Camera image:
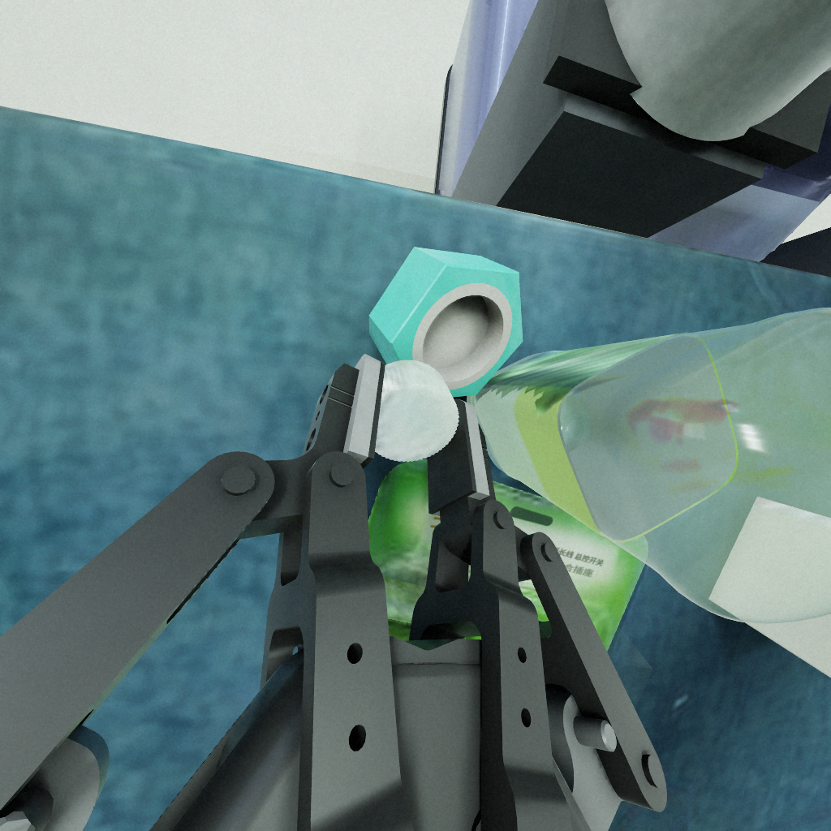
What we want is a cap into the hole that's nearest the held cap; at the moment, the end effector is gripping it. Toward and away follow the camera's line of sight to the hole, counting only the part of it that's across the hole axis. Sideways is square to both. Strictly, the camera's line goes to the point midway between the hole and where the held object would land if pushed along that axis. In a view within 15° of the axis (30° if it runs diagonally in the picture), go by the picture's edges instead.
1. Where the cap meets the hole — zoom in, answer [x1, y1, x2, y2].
[180, 210, 580, 610]
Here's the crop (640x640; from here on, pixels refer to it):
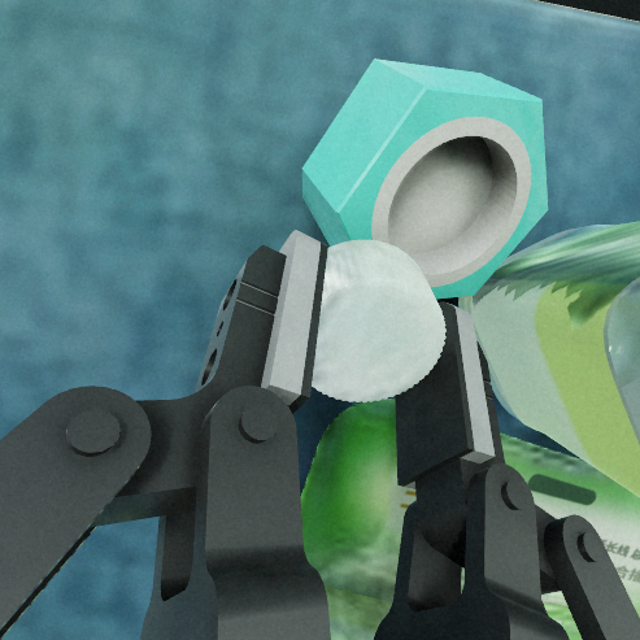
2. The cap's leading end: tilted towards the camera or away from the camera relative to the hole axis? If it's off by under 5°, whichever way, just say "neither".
away
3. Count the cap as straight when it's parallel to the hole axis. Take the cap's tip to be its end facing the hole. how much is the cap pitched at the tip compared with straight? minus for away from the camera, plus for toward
-12°
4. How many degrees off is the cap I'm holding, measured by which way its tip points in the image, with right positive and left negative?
8°
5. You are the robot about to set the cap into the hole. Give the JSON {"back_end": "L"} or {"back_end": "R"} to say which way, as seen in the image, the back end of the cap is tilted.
{"back_end": "L"}
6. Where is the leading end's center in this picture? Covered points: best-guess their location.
(359, 302)
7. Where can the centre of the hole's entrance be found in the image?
(454, 211)
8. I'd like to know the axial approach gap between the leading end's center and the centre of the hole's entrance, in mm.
5.0 mm
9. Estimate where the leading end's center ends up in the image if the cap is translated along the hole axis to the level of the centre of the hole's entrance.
(351, 290)
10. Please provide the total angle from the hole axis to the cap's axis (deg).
14°
